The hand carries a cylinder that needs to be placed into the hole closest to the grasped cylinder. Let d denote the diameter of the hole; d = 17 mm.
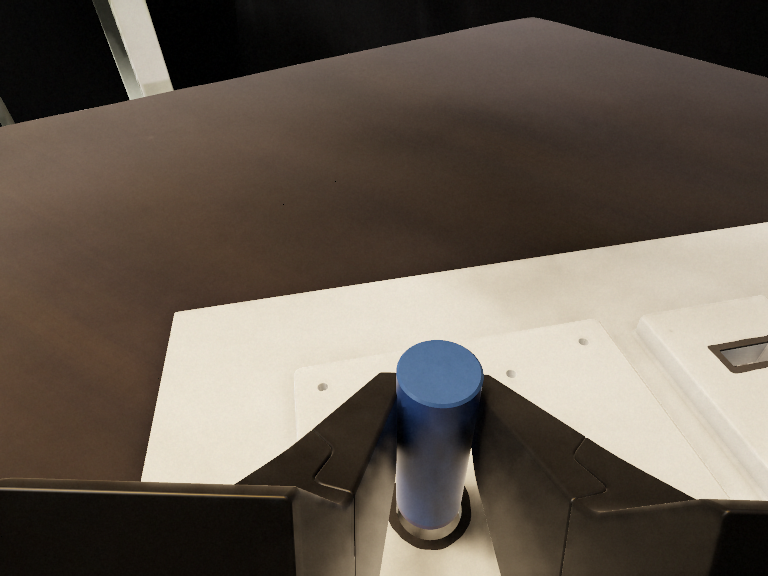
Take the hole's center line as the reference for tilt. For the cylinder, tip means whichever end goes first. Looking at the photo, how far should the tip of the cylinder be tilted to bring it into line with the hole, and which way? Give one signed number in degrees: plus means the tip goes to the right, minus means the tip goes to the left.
2°

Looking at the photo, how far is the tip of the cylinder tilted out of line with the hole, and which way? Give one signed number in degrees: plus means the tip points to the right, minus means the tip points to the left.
-2°

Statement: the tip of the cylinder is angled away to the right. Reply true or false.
false

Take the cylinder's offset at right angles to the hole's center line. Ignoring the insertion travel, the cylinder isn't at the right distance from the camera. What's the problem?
It's too close to the camera.

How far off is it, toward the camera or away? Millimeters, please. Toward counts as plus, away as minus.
+1.6 mm
